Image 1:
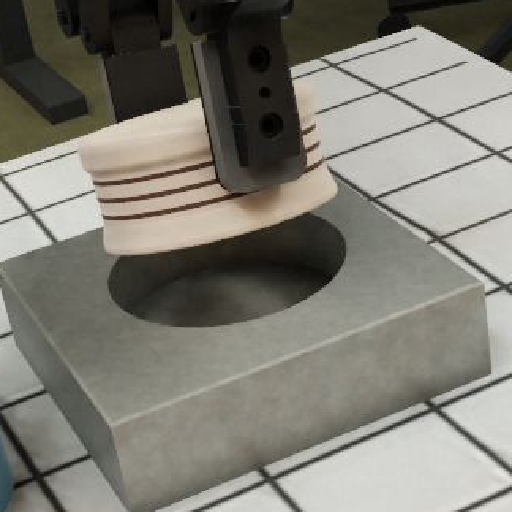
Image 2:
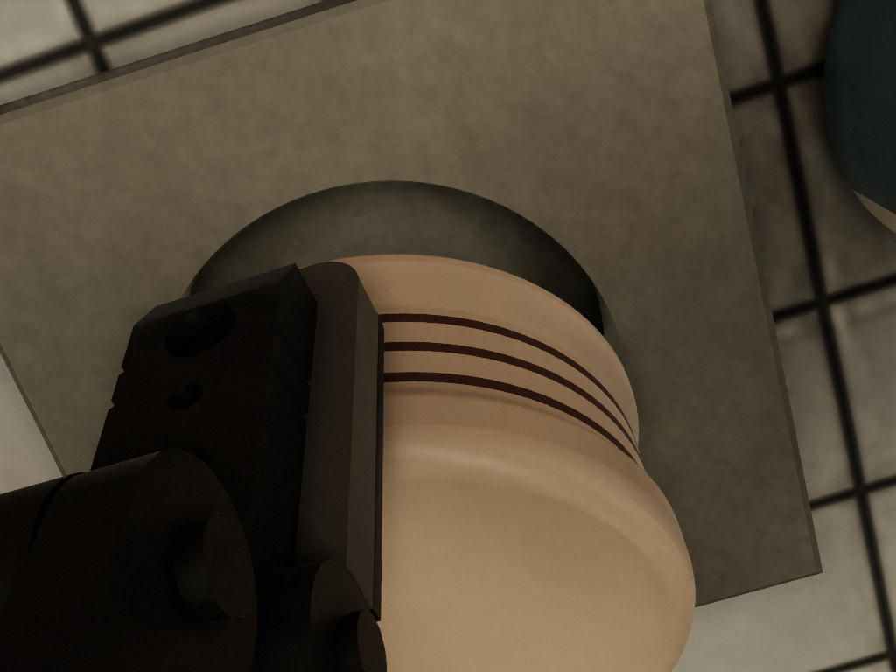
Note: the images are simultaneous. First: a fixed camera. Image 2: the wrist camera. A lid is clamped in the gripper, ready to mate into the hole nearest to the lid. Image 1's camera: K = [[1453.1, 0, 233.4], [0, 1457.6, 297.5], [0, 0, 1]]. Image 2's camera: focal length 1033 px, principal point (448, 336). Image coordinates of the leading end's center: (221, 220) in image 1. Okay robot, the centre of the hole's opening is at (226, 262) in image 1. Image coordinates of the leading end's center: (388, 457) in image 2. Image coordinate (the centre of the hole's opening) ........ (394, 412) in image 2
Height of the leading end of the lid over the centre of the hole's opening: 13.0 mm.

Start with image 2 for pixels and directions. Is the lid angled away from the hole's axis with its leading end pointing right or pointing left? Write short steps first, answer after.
Leading end at (388, 457)
30 mm back along its center line: (402, 660)
If it were straight, that would be at (384, 597)
The difference has a component of 19.9 px right
At about 9.55 px/mm, that's 19.9 / 9.55 = 2.1 mm
Its rear end leans asin(2.1 / 30) = 4° that way, so its leading end points left
So: left
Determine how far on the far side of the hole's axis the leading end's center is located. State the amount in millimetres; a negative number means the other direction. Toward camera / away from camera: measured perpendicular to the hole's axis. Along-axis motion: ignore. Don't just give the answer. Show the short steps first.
Image 2: leading end at (388, 457), hole at (394, 412)
Image 1: leading end at (221, 220), hole at (226, 262)
Let g be the gap along the axis, d the offset away from image 2's camera, and s the offset to the right in image 2
s ≈ -0.7 mm
In image 2 it looks 5.9 mm out along the axis: 0.44 g + 0.9 d = 5.9
In image 1 it looks 11.6 mm out along the axis: 0.88 g + 0.47 d = 11.6
Solving: g = 13.1 mm, d = 0.2 mm
So: 0.2
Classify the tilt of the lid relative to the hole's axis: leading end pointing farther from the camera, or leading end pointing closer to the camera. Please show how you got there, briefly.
If it were straight, the lid would be seen about 28° from end-on
It's seen about 46° from end-on
Its rear end leans 46 - 28 = 18° farther from the camera, so its leading end points closer to the camera
So: closer
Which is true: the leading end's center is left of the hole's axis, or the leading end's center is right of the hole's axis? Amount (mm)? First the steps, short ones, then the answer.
Leading end at (388, 457), hole at (394, 412)
Gap along the axis ≈ 13.0 mm
Pushed straight in, it lands at (389, 413)
Its miss has a component of 5.0 px left
Scale that way ≈ 7.1 px/mm
Offset = 5.0 / 7.1 = 0.7 mm
So: 0.7 mm left
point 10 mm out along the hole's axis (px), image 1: (220, 230)
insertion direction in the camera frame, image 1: [0.16, 0.86, 0.49]
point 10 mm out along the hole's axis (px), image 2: (393, 445)
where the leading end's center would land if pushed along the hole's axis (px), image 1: (228, 261)
